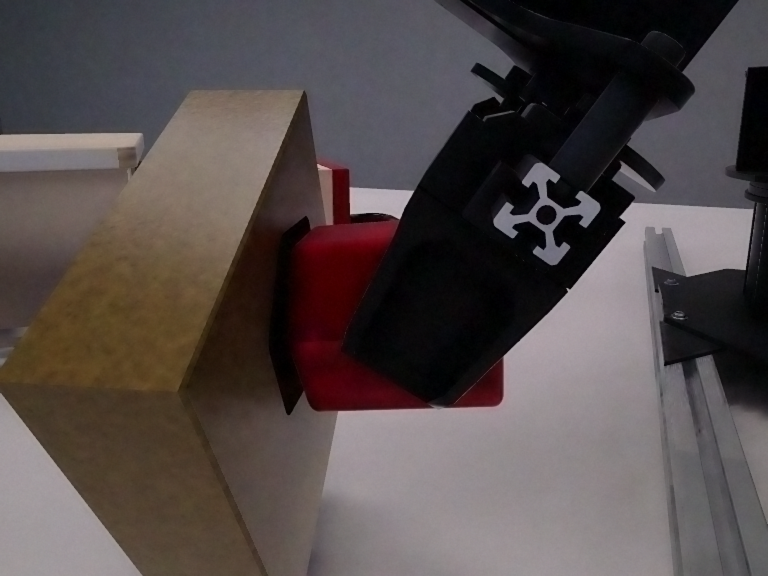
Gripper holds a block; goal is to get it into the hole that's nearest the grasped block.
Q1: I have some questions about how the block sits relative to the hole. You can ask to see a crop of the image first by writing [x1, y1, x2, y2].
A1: [90, 80, 520, 510]
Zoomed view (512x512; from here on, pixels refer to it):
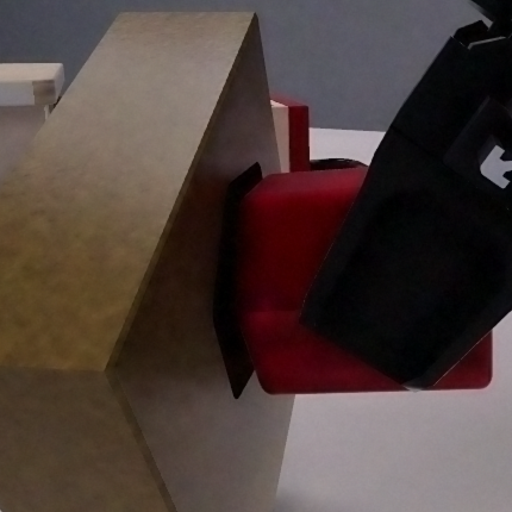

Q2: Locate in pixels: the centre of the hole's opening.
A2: [248, 277]

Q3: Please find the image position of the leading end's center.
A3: [262, 281]

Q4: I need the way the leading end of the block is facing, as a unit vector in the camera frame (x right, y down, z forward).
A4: [-0.99, 0.05, 0.13]

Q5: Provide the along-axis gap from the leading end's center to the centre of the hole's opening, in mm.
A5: 2.9 mm

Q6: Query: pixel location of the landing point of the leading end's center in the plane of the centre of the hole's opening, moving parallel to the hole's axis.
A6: [247, 281]

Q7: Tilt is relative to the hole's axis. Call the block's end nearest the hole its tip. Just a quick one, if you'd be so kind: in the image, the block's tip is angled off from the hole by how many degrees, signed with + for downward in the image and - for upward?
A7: +5°

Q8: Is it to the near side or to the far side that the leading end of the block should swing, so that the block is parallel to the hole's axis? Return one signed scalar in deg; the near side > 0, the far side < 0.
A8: 1
